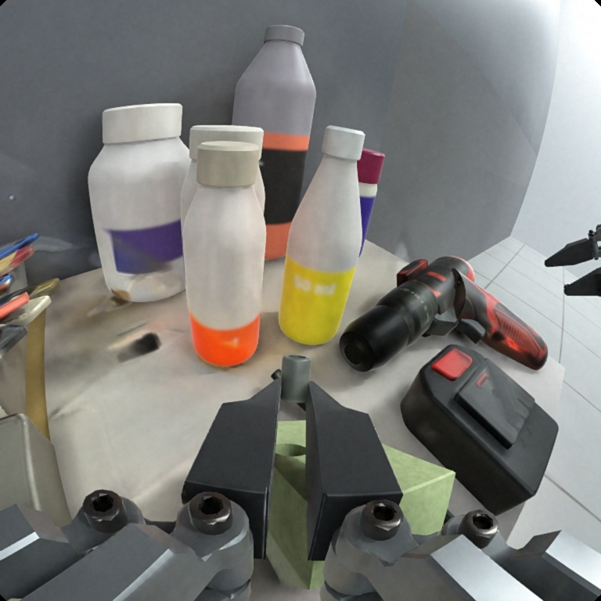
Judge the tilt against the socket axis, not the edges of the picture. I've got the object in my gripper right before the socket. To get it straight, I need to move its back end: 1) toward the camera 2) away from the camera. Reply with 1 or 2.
2
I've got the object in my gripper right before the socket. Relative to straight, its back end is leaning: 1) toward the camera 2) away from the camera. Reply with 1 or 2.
1
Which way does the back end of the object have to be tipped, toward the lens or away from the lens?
Away from the lens
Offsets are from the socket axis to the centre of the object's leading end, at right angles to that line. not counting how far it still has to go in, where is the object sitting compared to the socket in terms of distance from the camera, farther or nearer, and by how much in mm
farther, 5 mm
